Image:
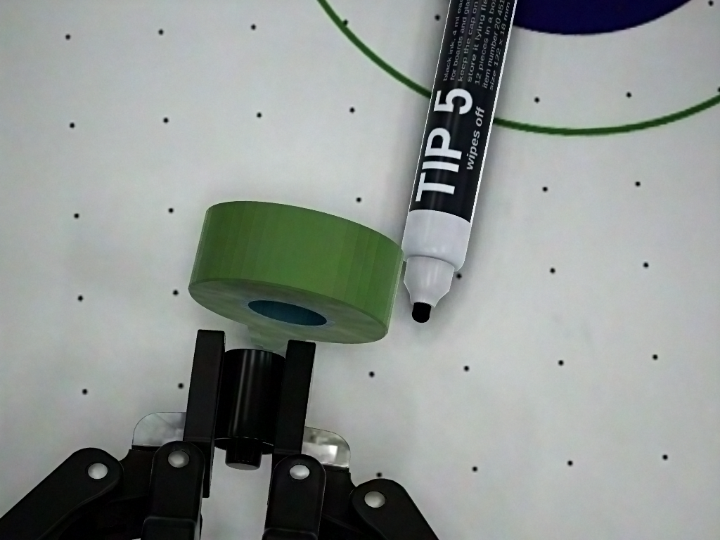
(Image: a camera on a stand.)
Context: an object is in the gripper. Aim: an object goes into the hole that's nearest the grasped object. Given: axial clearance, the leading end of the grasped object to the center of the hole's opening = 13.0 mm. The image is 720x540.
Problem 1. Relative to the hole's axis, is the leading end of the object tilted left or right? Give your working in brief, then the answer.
Leading end at (255, 356)
20 mm back along its center line: (246, 434)
If it were straight, that would be at (238, 434)
The difference has a component of 8.1 px right
At about 4.06 px/mm, that's 8.1 / 4.06 = 2.0 mm
Its back end leans asin(2.0 / 20) = 6° that way, so its leading end points left
Final answer: Left
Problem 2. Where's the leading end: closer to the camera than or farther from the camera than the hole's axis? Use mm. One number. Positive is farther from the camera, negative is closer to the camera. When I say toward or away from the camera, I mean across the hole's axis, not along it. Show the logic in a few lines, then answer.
Leading end at (255, 356), hole at (287, 313)
Gap along the axis ≈ 13.0 mm
Pushed straight in, it lands at (266, 307)
Its miss has a component of 1.2 px closer to the camera
Scale that way ≈ 0.92 px/mm
Offset = 1.2 / 0.92 = 1.3 mm
Final answer: -1.3
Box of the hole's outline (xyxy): [248, 300, 326, 325]
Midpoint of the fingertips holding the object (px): (255, 362)
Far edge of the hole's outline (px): (285, 322)
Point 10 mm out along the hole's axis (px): (278, 351)
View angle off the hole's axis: 77°
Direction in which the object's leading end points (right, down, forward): [0.11, -0.96, 0.27]
